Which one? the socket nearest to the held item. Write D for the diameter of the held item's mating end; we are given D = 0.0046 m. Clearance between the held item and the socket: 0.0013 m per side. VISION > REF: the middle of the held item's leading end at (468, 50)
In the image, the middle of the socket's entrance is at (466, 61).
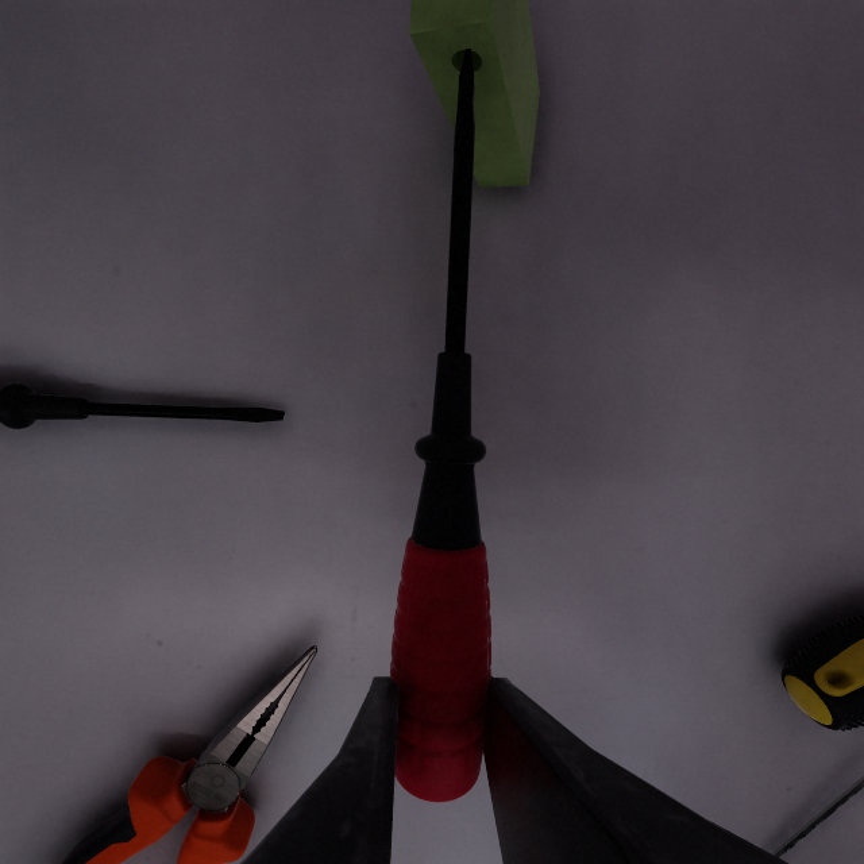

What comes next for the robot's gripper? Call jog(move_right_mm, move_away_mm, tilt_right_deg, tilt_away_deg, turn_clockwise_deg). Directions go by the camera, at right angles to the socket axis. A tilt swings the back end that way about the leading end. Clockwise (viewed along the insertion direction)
jog(-0.1, 6.8, -4, 2, 0)
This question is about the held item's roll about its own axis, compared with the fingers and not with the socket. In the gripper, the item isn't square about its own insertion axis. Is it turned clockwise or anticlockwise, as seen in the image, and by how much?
anticlockwise, 12°
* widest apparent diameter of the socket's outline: 30 px
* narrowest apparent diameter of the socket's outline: 23 px
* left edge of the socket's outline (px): (451, 60)
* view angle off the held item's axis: 52°
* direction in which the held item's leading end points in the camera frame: [0.04, -1.00, -0.05]
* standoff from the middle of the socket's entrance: 2.5 mm
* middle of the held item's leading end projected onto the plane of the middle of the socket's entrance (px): (469, 38)
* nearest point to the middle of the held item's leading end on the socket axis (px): (465, 73)
